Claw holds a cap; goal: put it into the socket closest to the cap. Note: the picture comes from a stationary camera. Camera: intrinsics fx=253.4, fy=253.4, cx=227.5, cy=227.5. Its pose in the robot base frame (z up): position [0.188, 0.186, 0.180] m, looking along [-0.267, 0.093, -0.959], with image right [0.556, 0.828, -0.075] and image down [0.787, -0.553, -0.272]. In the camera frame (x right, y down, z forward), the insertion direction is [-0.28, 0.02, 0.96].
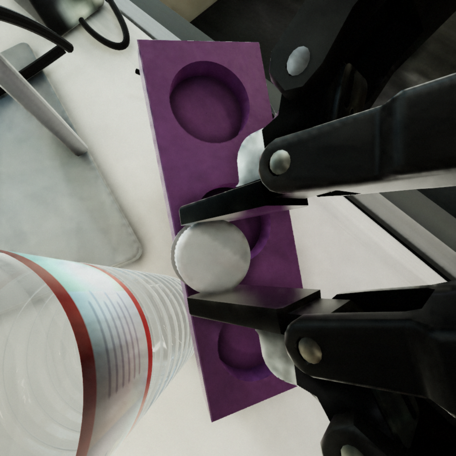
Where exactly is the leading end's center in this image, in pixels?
(206, 254)
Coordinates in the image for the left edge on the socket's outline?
(193, 222)
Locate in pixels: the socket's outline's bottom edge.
(234, 263)
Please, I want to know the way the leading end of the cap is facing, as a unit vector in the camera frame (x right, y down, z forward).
[-0.27, 0.04, 0.96]
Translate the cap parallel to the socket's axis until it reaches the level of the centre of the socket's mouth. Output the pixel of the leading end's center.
(205, 253)
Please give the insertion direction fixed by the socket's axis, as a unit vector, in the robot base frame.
[-0.40, -0.16, -0.90]
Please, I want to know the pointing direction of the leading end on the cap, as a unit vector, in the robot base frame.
[-0.37, -0.16, -0.91]
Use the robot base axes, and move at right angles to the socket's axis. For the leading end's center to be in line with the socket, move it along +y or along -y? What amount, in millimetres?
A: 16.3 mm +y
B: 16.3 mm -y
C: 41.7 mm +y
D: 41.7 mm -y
A
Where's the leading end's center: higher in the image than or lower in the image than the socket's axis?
Lower
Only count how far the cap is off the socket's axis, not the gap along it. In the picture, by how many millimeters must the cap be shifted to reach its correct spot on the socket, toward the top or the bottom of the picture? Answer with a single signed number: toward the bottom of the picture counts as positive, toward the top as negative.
-12.2 mm
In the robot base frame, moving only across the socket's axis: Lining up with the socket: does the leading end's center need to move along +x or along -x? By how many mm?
4.3 mm -x
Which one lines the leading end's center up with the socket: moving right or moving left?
Right
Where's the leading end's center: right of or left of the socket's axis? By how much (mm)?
11.6 mm left
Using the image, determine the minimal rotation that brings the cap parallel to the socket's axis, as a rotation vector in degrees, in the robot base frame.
[0, 1, 0]
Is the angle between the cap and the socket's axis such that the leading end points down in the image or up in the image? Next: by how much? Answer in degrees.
1.4 degrees down
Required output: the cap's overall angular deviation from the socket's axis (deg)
1.5
